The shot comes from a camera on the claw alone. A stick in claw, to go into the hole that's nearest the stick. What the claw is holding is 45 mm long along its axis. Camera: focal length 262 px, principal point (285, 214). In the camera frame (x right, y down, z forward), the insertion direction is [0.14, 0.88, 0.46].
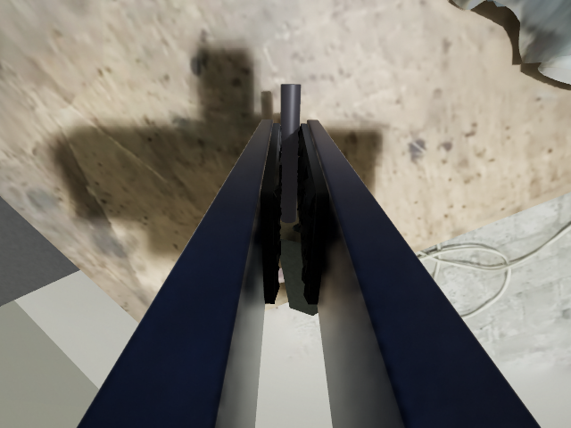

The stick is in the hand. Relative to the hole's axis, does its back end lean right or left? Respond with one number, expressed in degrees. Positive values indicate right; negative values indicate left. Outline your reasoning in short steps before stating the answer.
Leading end at (288, 219)
30 mm back along its center line: (289, 136)
If it were straight, that would be at (275, 137)
The difference has a component of 14.5 px right
At about 3.14 px/mm, that's 14.5 / 3.14 = 4.6 mm
Its back end leans asin(4.6 / 30) = 9° that way, so its leading end points left
Final answer: 9
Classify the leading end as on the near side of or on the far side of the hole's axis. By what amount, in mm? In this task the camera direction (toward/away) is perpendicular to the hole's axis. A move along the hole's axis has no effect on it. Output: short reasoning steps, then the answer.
Leading end at (288, 219), hole at (301, 227)
Gap along the axis ≈ 3.1 mm
Pushed straight in, it lands at (289, 226)
Its miss has a component of 2.6 px to the far side
Scale that way ≈ 1.36 px/mm
Offset = 2.6 / 1.36 = 1.9 mm
Final answer: 1.9 mm to the far side
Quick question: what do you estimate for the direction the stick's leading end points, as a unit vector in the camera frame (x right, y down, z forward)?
[-0.01, 0.88, 0.47]
